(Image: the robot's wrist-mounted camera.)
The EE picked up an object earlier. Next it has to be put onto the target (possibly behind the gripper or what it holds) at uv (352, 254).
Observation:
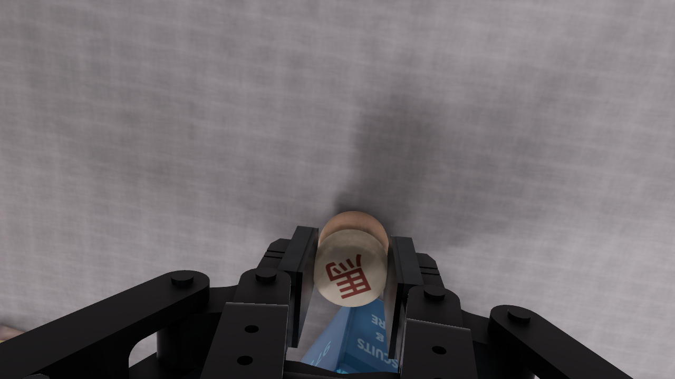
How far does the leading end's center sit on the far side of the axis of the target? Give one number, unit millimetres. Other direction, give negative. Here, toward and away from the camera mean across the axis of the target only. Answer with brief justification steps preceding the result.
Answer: Leading end at x=351, y=260, target at x=352, y=254
Gap along the axis ≈ 5.0 mm
Pushed straight on, it lands at x=352, y=252
Its miss has a component of 1.3 px nearer to the camera
Scale that way ≈ 2.46 px/mm
Offset = 1.3 / 2.46 = 0.5 mm
=> -0.5
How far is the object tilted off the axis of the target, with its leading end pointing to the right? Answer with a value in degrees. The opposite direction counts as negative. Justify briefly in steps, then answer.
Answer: Leading end at x=351, y=260
10 mm back along its center line: x=349, y=275
If it were straight, that would be at x=349, y=276
The difference has a component of 0.2 px to the right
At about 3.11 px/mm, that's 0.2 / 3.11 = 0.1 mm
Its rear end leans asin(0.1 / 10) = 1° that way, so its leading end points to the left
=> -1
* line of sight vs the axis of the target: 31°
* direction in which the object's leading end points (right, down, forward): [0.08, -0.36, 0.93]
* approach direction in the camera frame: [0.09, -0.39, 0.92]
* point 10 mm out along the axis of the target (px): x=350, y=269
